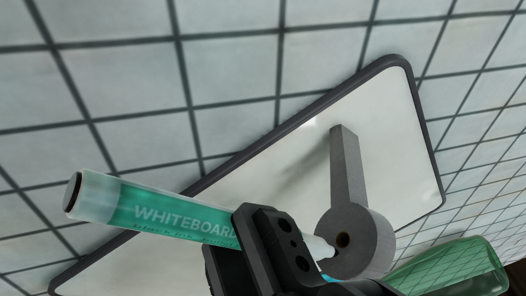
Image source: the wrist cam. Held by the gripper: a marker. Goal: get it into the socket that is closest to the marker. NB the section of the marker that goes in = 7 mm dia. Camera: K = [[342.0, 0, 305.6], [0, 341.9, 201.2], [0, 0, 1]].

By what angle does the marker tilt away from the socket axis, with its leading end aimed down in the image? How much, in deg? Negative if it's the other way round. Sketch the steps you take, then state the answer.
Leading end at (338,253)
50 mm back along its center line: (266,236)
If it were straight, that would be at (272,238)
The difference has a component of 0.2 px up in the image
At about 2.35 px/mm, that's 0.2 / 2.35 = 0.1 mm
Its back end leans asin(0.1 / 50) = 0° that way
=> 0
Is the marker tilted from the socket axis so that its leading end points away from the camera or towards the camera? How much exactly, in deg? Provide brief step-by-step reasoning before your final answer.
If it were straight, the marker would be seen about 35° from end-on
It's seen about 40° from end-on
Its back end leans 40 - 35 = 5° away from the camera, so its leading end points towards the camera
=> Towards, 5 deg
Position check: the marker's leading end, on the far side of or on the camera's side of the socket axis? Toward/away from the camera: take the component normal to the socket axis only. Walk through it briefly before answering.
Leading end at (338,253), socket at (342,239)
Gap along the axis ≈ 3.4 mm
Pushed straight in, it lands at (342,254)
Its miss has a component of 3.0 px towards the camera
Scale that way ≈ 1.53 px/mm
Offset = 3.0 / 1.53 = 2.0 mm
=> Camera's side
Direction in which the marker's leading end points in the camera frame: [0.69, 0.25, 0.68]
